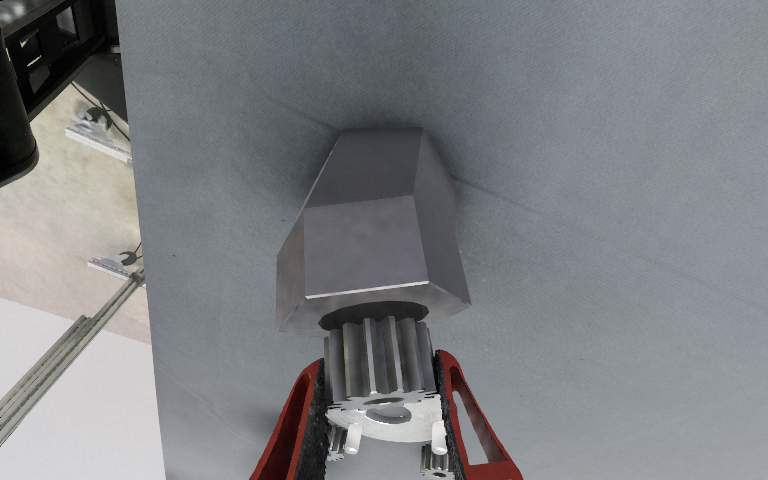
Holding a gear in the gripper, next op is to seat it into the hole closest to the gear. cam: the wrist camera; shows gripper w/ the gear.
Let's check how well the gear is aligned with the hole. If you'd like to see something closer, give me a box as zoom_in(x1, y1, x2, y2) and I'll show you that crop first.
zoom_in(240, 210, 460, 430)
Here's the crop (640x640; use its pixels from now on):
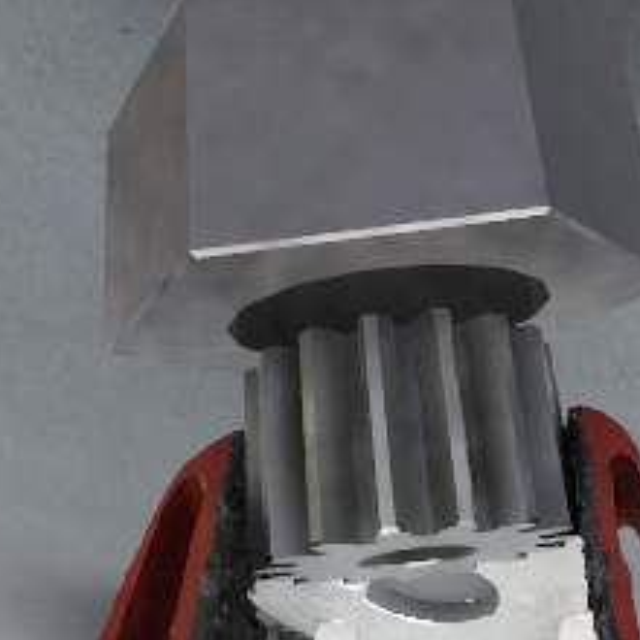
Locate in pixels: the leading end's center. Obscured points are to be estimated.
(397, 362)
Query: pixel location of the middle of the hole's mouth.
(390, 317)
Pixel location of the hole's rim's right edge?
(549, 299)
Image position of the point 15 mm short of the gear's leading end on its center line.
(409, 473)
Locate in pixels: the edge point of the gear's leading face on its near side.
(392, 310)
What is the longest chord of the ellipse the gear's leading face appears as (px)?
306
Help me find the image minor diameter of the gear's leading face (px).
93
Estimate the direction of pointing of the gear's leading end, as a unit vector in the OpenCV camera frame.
[-0.11, -0.85, 0.52]
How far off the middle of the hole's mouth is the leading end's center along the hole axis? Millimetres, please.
4.5 mm
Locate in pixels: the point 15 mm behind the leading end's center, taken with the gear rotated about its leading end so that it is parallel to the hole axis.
(409, 474)
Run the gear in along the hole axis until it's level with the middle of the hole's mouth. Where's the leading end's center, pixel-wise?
(394, 330)
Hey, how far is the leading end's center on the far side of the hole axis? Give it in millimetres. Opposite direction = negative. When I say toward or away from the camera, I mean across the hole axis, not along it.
6.8
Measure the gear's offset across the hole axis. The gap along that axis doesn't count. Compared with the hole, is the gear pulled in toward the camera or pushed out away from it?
Pushed out
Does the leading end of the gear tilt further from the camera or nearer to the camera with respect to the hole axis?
further
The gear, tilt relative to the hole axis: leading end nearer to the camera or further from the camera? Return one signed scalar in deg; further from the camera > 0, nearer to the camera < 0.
4
